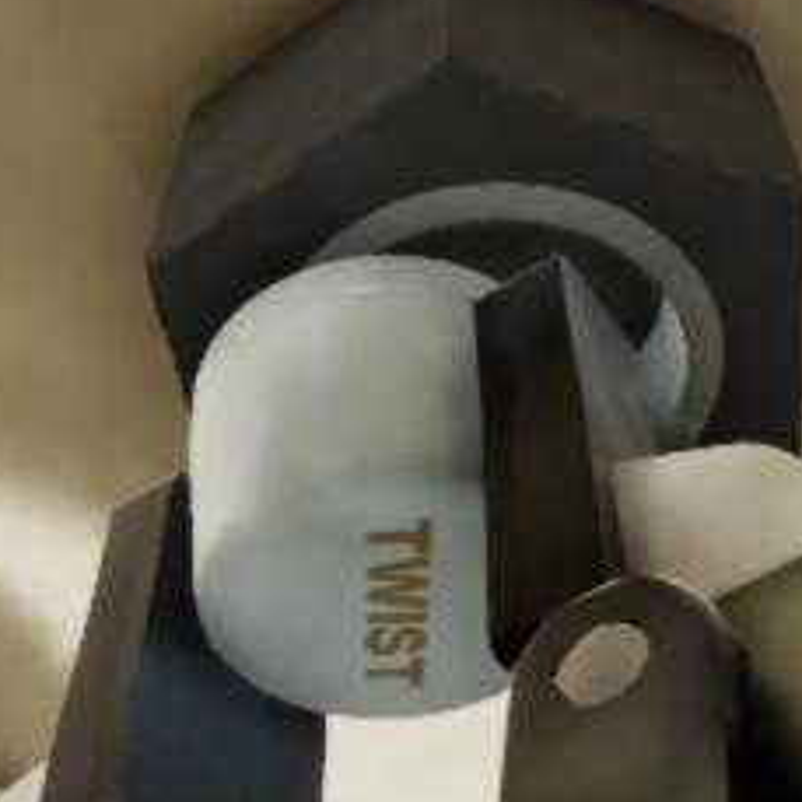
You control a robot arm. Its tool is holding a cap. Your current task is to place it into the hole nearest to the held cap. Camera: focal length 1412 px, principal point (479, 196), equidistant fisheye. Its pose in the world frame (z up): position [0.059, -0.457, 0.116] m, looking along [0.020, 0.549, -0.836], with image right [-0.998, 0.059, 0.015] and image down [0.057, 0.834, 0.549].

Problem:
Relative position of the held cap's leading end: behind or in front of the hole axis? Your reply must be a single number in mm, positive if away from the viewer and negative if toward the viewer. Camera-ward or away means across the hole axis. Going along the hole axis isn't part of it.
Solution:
1

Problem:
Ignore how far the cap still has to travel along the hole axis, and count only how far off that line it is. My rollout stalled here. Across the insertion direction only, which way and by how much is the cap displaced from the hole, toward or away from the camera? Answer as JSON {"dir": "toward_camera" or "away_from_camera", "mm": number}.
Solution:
{"dir": "away_from_camera", "mm": 1}

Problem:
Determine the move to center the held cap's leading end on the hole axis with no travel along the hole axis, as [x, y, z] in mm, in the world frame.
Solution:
[-9.5, -0.5, 0.0]

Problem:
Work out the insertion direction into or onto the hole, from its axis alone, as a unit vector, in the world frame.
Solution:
[0.00, 0.00, -1.00]

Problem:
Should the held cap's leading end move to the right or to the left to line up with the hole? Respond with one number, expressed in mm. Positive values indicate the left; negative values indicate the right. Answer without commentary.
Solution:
-9

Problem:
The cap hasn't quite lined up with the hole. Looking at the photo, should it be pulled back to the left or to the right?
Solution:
It should be pulled back to the right.

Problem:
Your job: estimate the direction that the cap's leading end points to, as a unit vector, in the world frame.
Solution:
[0.09, -0.02, -1.00]

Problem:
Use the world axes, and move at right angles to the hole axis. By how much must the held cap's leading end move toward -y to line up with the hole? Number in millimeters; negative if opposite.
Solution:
1

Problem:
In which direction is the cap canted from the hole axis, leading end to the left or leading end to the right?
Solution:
left

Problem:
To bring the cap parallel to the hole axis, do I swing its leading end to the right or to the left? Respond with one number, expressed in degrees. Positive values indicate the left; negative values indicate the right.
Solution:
-5

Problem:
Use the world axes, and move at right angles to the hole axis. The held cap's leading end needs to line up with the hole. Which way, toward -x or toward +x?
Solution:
-x

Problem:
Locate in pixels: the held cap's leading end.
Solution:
(380, 410)

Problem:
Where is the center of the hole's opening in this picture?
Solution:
(493, 383)

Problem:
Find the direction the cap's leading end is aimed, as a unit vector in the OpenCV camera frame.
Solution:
[-0.10, -0.56, 0.83]

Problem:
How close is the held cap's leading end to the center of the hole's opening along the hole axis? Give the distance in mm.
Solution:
2 mm

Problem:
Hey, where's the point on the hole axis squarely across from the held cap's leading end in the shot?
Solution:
(494, 399)

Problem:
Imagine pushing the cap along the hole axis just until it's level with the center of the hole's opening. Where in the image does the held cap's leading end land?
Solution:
(381, 394)
